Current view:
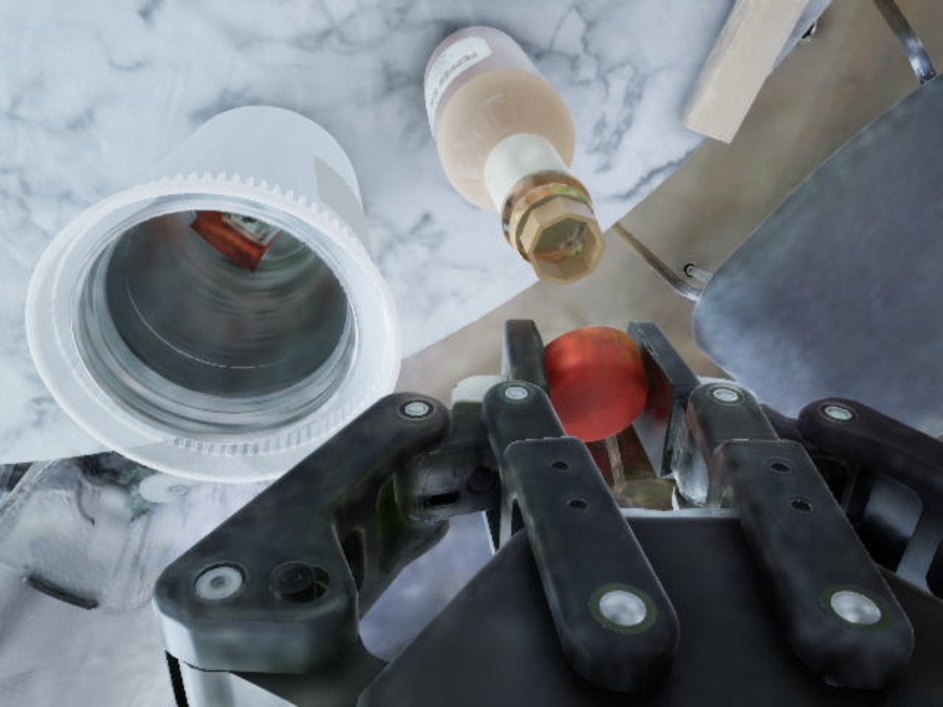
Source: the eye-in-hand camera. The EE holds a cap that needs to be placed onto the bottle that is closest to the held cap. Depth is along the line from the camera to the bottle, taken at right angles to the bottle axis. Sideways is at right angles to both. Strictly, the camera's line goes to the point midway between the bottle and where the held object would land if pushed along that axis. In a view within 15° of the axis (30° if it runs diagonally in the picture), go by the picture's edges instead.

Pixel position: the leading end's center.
(585, 367)
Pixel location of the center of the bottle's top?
(567, 249)
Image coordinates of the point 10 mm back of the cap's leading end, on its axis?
(592, 395)
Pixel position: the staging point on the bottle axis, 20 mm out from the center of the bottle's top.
(588, 287)
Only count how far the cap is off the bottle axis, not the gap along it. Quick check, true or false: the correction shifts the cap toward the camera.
True
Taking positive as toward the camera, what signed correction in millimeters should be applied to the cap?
+12.3 mm
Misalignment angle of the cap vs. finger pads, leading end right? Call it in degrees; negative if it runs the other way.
-2
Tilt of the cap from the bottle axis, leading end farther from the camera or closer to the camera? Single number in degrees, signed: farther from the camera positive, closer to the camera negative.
-1
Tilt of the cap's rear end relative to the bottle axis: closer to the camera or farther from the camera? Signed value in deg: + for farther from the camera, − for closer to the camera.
1
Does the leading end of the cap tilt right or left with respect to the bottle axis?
right
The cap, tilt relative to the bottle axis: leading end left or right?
right
